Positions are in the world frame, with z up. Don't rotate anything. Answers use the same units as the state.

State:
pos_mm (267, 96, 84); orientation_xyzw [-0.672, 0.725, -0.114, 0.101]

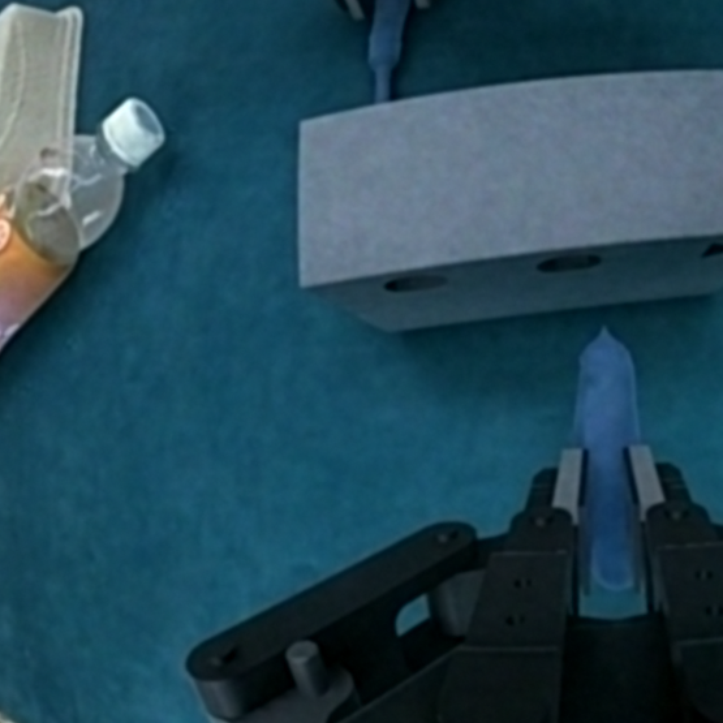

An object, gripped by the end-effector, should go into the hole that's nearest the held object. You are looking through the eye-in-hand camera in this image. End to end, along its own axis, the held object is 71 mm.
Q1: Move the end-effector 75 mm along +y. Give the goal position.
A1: (267, 171, 84)
